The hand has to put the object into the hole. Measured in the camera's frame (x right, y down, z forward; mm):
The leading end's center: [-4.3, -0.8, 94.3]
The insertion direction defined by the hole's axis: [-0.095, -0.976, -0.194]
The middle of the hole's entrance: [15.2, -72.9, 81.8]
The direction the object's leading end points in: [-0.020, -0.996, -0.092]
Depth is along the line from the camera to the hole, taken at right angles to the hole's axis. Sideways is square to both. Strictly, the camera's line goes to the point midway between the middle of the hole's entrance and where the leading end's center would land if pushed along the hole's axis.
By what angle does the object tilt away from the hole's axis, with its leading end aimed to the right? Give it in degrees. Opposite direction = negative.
4

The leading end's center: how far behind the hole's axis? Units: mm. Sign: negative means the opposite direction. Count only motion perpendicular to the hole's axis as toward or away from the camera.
-3.8

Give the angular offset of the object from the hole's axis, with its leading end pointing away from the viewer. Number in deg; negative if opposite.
6

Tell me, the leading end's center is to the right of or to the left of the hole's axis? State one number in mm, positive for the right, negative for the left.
-26.2
